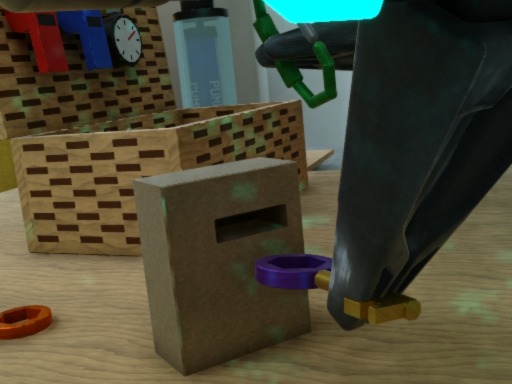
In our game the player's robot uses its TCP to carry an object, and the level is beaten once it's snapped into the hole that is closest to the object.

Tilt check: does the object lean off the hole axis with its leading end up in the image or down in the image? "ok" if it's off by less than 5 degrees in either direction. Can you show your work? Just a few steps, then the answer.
Leading end at [273, 262]
50 mm back along its center line: [402, 307]
If it were straight, that would be at [401, 310]
The difference has a component of 3.4 px up in the image
At about 4.72 px/mm, that's 3.4 / 4.72 = 0.7 mm
Its rear end leans asin(0.7 / 50) = 1° that way, so its leading end points down in the image
=> ok

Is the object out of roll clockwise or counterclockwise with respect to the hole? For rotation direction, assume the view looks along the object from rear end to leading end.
clockwise

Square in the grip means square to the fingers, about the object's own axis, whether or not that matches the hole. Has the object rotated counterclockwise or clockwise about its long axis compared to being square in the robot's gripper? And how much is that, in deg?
7 degrees clockwise

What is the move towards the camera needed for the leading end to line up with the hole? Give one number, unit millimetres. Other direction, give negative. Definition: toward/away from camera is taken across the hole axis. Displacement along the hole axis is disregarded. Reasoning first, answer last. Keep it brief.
Leading end at [273, 262], hole at [252, 223]
Gap along the axis ≈ 12.6 mm
Pushed straight in, it lands at [250, 254]
Its miss has a component of 8.3 px away from the camera
Scale that way ≈ 2.85 px/mm
Offset = 8.3 / 2.85 = 2.9 mm
=> +2.9

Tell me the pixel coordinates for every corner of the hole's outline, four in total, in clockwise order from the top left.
[214, 219], [285, 203], [287, 226], [216, 243]

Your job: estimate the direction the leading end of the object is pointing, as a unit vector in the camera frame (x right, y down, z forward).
[-0.53, -0.09, 0.85]

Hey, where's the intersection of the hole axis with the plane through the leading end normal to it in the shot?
[275, 229]

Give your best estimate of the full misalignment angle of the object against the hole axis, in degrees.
1
